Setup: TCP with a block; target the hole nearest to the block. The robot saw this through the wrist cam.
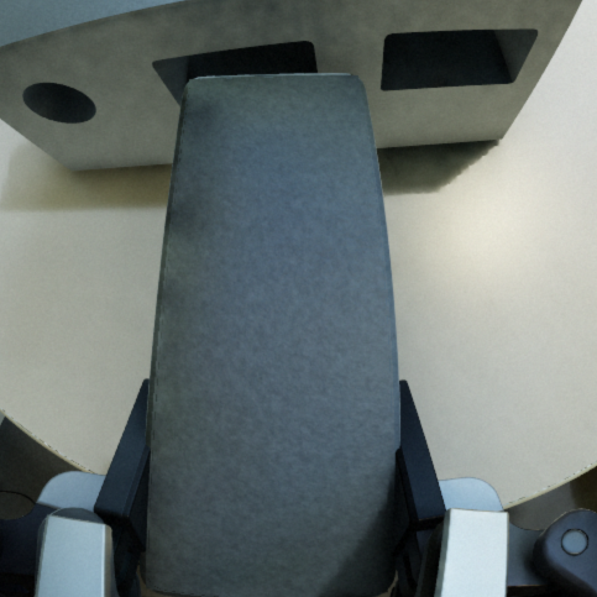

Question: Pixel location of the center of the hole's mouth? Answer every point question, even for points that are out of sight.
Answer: (239, 78)
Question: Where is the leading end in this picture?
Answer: (275, 103)
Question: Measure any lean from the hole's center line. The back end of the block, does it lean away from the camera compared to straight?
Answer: No
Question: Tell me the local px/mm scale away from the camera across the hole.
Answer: 1.8
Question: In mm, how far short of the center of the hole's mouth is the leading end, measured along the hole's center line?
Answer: 12.4 mm
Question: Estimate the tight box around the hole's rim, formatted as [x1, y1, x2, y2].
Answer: [149, 39, 320, 109]
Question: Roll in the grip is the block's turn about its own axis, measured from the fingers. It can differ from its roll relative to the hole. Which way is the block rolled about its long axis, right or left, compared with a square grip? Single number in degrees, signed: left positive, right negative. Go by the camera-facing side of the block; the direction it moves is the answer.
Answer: 0
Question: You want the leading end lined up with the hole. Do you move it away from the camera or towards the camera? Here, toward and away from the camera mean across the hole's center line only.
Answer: away
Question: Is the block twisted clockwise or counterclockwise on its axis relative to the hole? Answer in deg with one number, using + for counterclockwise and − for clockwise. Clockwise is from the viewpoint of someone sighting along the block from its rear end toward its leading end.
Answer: -9
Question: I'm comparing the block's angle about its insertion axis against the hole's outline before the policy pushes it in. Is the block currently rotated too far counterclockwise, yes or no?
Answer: No.
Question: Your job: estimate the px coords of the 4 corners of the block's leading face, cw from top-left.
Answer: (192, 73), (357, 70), (345, 131), (206, 132)
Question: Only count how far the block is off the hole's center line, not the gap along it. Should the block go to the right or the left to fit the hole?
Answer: It should go to the left.
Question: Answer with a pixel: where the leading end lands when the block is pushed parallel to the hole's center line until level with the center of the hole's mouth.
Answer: (275, 70)
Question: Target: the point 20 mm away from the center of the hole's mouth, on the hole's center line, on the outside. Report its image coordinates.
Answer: (237, 133)
